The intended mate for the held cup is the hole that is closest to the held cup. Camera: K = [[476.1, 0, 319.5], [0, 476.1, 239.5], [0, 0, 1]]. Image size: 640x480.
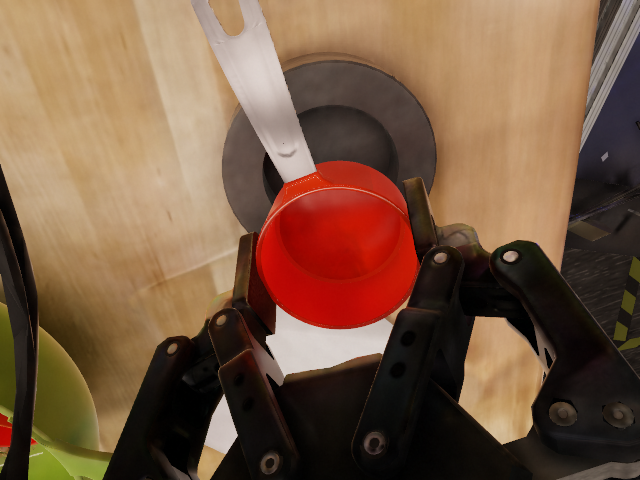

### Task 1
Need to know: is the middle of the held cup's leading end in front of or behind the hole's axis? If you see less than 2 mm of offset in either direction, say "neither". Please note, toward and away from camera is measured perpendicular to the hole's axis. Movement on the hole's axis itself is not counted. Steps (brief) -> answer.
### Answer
Leading end at [339, 226], hole at [331, 173]
Gap along the axis ≈ 29.1 mm
Pushed straight in, it lands at [331, 197]
Its miss has a component of 22.9 px away from the viewer
Scale that way ≈ 1.92 px/mm
Offset = 22.9 / 1.92 = 11.9 mm
So: behind

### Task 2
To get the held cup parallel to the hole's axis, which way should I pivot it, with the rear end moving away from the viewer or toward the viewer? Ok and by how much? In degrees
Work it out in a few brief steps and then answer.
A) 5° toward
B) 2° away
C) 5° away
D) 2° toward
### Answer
If it were straight, the held cup would be seen about 30° from end-on
It's seen about 25° from end-on
Its rear end leans 30 - 25 = 5° toward the viewer, so its leading end points away from the viewer
So: C

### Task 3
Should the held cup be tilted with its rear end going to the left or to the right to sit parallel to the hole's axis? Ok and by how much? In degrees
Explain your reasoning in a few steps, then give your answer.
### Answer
Leading end at [339, 226]
30 mm back along its center line: [338, 260]
If it were straight, that would be at [350, 264]
The difference has a component of 10.6 px to the left
At about 2.67 px/mm, that's 10.6 / 2.67 = 4.0 mm
Its rear end leans asin(4.0 / 30) = 8° that way, so its leading end points to the right
So: 8° right

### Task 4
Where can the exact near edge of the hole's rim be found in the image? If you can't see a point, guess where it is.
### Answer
[311, 108]

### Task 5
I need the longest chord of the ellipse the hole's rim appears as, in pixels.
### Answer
137

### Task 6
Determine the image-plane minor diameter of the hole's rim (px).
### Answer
126

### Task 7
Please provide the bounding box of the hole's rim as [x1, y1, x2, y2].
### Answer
[262, 105, 398, 233]

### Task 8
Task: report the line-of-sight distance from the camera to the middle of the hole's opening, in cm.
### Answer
22.6 cm

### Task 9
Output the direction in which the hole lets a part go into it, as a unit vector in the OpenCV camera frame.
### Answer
[-0.10, -0.50, 0.86]

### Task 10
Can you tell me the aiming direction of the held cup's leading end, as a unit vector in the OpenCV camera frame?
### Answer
[0.05, -0.45, 0.89]

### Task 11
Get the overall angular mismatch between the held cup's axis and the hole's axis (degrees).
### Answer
9
